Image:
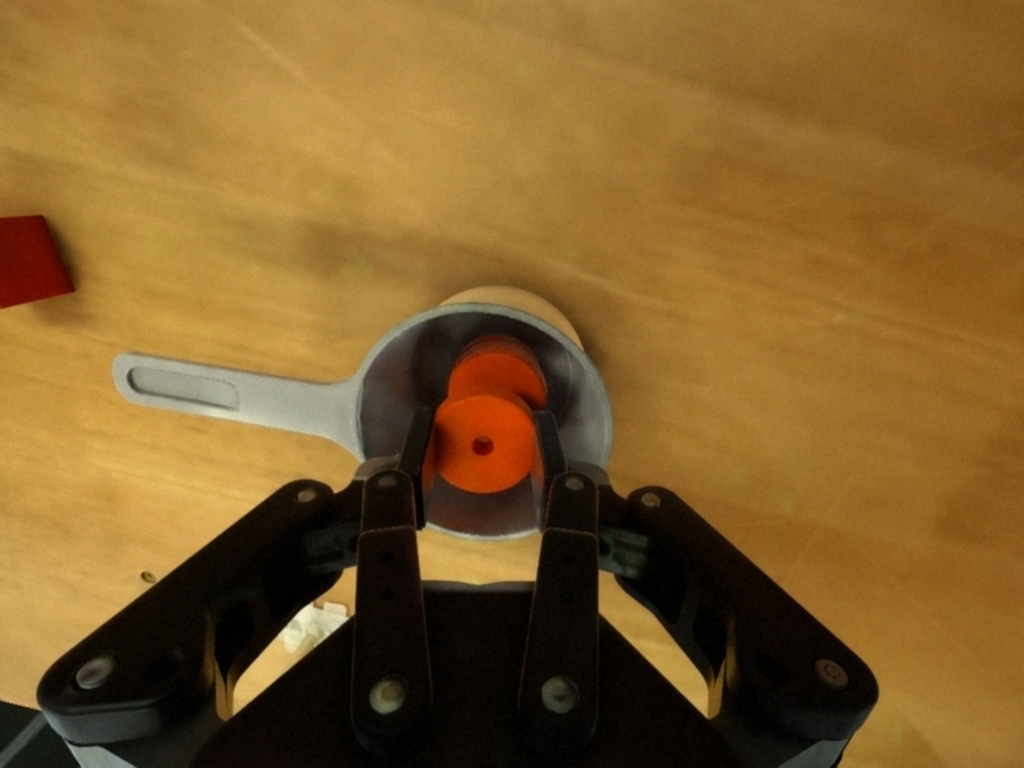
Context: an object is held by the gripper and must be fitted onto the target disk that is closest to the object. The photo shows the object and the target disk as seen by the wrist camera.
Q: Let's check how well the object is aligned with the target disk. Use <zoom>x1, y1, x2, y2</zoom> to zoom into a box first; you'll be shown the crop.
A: <zoom>430, 300, 630, 500</zoom>
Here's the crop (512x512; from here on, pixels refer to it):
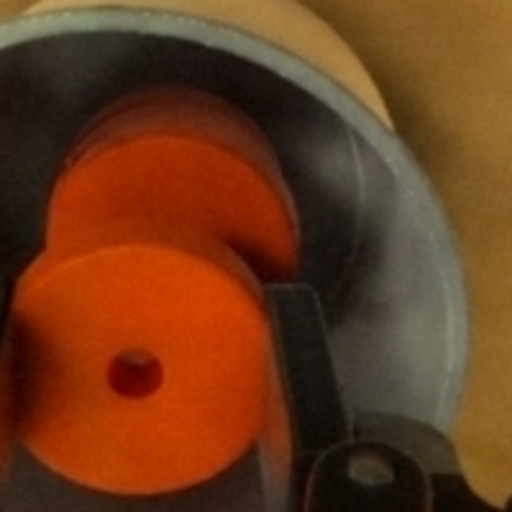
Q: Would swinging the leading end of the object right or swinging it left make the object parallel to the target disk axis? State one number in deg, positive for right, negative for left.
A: 6
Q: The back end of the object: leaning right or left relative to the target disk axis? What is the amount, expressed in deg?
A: right, 6°
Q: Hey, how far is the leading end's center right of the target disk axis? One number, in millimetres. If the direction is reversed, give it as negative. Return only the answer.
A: -1
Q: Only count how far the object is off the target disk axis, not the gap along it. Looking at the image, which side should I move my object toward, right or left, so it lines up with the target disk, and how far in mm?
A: Right, 1 mm
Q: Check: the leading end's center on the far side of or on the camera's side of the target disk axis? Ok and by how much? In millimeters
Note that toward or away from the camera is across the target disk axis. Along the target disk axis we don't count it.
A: far side, 6 mm
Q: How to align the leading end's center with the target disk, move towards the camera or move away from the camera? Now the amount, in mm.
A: towards, 6 mm
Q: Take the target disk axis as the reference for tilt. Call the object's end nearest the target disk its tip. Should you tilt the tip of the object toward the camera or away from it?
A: toward
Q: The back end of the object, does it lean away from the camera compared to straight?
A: No
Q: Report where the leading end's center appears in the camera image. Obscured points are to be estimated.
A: (139, 340)
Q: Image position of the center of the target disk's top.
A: (170, 256)
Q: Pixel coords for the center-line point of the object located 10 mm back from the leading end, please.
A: (138, 376)
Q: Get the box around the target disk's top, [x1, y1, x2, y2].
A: [44, 136, 297, 367]
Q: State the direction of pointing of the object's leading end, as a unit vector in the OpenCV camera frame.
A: [-0.03, -0.37, 0.93]
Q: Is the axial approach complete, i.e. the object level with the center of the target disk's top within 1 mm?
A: no
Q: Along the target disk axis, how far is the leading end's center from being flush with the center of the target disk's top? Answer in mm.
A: 15 mm
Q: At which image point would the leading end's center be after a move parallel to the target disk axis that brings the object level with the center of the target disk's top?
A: (153, 292)
